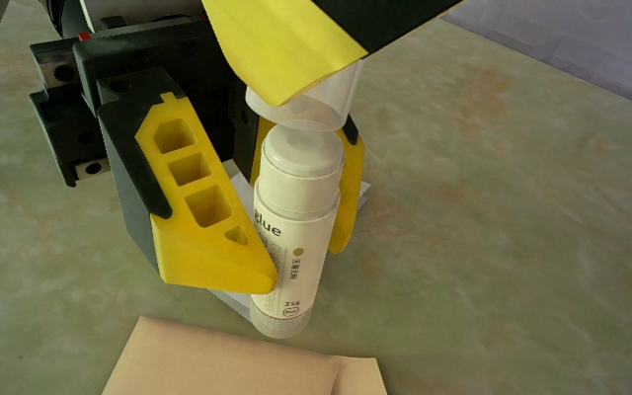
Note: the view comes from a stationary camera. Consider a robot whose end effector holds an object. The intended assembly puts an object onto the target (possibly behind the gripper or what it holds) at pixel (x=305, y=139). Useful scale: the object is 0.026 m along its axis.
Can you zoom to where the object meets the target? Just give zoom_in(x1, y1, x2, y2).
zoom_in(180, 50, 350, 220)
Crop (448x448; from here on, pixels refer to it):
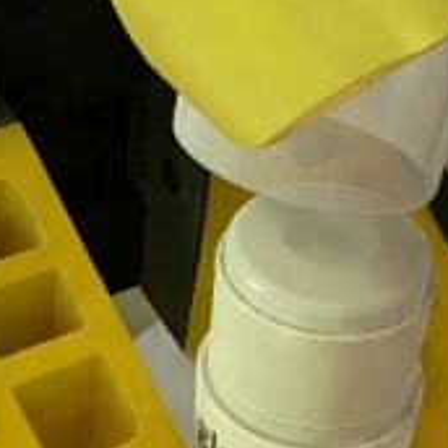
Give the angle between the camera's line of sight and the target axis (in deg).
51
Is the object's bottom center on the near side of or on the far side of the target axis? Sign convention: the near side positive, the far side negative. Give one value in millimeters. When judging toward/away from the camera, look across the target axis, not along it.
-2
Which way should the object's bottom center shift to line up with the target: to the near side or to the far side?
near side
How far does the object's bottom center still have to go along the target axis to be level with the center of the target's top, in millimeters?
8 mm
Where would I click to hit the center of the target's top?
(330, 235)
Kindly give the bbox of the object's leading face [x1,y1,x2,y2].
[173, 100, 434, 218]
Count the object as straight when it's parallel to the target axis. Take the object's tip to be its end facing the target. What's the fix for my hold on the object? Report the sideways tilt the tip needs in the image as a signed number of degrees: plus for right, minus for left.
7°
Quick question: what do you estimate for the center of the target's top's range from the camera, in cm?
11.1 cm
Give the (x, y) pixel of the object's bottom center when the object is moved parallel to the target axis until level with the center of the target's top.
(299, 220)
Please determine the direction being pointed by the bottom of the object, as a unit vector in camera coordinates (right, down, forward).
[-0.25, 0.81, 0.52]
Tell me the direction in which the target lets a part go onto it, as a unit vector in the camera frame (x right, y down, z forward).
[-0.13, 0.68, 0.72]
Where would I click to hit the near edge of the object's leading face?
(302, 209)
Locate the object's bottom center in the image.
(307, 155)
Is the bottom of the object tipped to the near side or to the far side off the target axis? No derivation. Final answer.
near side
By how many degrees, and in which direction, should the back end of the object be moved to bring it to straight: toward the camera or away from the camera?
14°, toward the camera
